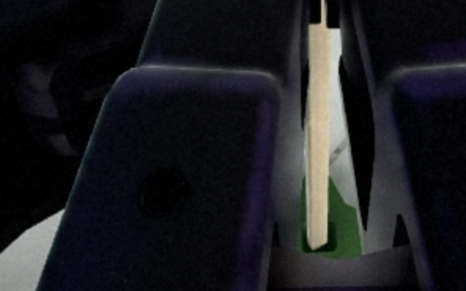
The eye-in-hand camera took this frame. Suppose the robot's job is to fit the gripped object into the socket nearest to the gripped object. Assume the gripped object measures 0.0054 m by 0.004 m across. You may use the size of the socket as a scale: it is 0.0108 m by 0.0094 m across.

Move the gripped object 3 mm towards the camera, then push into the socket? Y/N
No. That move goes the wrong way. Roll the gripped object 26° clockwise, as seen from its back end. Shift the gripped object 3 mm away from the camera. Then push it straight in.
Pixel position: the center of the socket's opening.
(319, 236)
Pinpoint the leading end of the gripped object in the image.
(317, 240)
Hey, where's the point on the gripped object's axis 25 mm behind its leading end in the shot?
(317, 199)
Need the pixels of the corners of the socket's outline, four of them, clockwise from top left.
(300, 222), (335, 220), (337, 251), (301, 253)
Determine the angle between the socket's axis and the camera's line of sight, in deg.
26
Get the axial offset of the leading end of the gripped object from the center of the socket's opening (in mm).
4
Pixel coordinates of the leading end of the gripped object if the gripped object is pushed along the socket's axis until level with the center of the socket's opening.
(317, 246)
